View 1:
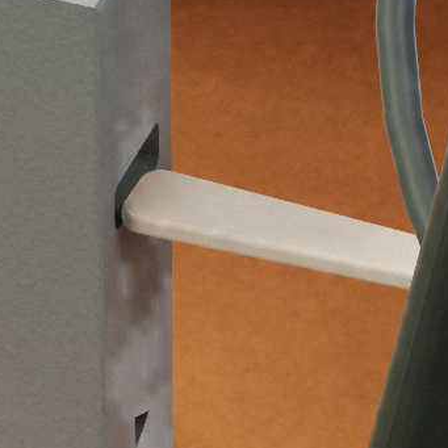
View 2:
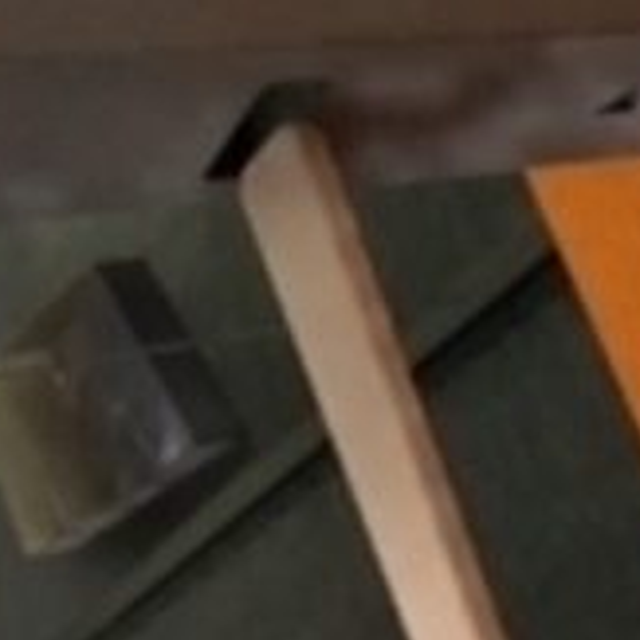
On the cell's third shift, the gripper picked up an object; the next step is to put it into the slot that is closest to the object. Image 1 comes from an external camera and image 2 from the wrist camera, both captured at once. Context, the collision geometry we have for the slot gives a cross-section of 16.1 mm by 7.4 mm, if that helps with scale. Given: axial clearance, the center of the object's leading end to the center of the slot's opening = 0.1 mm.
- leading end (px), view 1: (131, 196)
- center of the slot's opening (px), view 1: (137, 176)
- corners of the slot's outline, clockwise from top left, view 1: (158, 118), (159, 162), (115, 234), (114, 190)
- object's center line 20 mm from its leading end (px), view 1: (274, 230)
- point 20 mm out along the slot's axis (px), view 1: (280, 209)
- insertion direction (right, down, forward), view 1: [-0.91, -0.22, 0.34]
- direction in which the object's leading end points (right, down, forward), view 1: [-0.91, -0.22, 0.36]
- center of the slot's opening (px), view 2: (265, 131)
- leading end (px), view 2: (272, 145)
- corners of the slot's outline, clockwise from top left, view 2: (266, 82), (338, 78), (265, 175), (197, 182)
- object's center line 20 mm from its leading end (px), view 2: (346, 343)
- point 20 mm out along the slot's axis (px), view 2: (345, 329)
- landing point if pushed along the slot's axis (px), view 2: (272, 144)
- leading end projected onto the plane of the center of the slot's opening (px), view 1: (130, 196)
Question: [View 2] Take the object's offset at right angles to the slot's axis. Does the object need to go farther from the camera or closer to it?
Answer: Closer to the camera, by 3 mm.
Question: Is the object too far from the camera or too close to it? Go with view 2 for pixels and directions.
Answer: Too far from the camera, by 3 mm.
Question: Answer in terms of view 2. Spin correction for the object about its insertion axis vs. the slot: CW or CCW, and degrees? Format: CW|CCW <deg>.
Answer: CCW 3
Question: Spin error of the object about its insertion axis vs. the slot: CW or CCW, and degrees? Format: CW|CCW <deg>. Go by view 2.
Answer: CW 3
